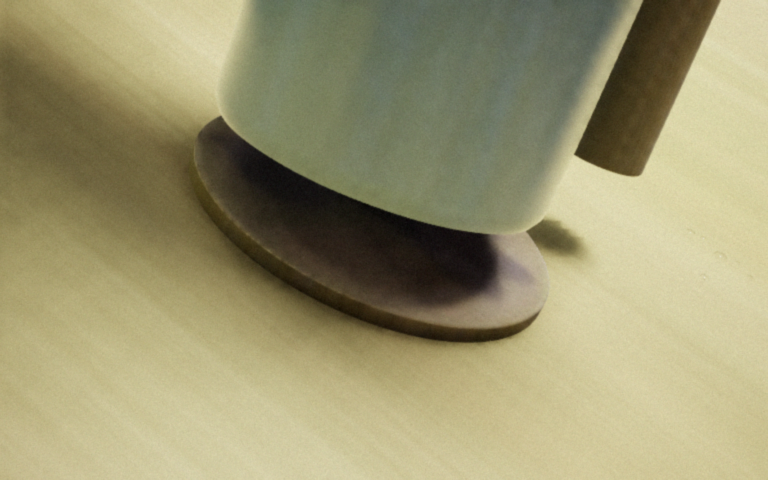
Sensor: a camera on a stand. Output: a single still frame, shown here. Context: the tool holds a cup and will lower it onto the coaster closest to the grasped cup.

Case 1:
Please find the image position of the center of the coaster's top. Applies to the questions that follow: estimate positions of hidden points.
(377, 207)
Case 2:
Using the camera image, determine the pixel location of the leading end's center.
(379, 156)
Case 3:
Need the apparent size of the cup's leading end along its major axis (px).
348
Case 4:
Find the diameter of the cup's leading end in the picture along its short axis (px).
89
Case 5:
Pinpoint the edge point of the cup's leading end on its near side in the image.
(355, 201)
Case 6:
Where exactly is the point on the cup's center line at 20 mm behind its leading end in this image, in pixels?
(411, 74)
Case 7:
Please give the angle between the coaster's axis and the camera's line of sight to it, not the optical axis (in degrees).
65
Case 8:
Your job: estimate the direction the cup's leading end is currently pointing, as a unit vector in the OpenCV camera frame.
[-0.35, 0.89, 0.31]
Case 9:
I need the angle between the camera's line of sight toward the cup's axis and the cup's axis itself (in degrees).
75
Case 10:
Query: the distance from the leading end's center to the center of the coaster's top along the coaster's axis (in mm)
13.1
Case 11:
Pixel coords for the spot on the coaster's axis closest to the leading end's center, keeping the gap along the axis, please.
(399, 160)
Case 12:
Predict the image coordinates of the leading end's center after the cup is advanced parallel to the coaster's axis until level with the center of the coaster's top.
(357, 204)
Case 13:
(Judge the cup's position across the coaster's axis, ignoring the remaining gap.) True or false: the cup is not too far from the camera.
True
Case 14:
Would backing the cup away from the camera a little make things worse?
No
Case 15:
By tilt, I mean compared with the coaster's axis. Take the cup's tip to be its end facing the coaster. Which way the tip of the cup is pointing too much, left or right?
It points too much to the right.
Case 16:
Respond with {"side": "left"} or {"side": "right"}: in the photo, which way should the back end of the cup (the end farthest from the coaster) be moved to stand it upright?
{"side": "right"}
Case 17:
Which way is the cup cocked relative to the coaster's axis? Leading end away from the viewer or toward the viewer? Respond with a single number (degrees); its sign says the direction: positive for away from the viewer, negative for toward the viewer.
-8
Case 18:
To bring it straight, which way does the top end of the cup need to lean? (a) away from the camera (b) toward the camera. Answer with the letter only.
b
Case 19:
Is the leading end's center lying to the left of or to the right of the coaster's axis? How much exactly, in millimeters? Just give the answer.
4.4 mm left
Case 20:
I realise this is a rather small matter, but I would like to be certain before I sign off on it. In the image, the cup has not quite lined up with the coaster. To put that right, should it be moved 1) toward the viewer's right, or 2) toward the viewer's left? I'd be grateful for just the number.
1
